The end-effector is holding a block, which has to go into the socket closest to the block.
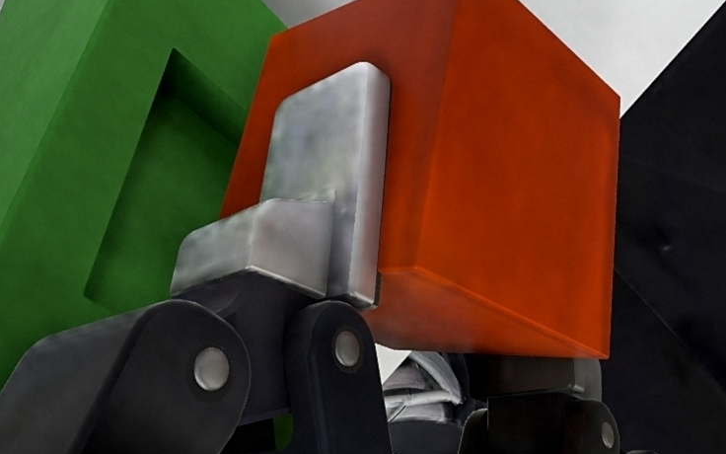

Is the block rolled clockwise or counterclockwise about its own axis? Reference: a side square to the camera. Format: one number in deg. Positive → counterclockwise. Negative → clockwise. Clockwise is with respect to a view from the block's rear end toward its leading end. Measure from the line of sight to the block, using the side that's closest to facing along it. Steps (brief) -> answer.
Across its leading end, its midline runs from (307, 320) to (357, 91)
Square to the camera, that would run from (355, 320) to (312, 78)
So it's rolled about 29° clockwise
Final answer: -29
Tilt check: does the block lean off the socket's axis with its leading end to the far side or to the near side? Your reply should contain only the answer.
Far side
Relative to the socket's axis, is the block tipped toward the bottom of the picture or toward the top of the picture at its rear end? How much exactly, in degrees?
Down, 5 degrees
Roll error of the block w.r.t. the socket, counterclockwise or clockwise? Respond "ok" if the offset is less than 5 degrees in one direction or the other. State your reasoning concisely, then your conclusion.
Across its leading end, its midline runs from (307, 320) to (357, 91)
Matched to the socket, that would run from (294, 314) to (367, 99)
So it's rolled about 8° counterclockwise
Final answer: Counterclockwise
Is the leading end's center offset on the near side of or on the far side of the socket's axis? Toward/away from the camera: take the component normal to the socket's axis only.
Far side
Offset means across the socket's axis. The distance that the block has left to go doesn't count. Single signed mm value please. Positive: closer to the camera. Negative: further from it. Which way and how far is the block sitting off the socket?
-17.3
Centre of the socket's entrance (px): (236, 228)
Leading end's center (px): (334, 198)
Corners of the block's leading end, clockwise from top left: (269, 34), (429, 138), (393, 350), (198, 282)
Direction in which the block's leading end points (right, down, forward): [-0.72, 0.17, 0.67]
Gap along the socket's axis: 12.5 mm
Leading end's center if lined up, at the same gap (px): (286, 212)
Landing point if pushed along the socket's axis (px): (287, 213)
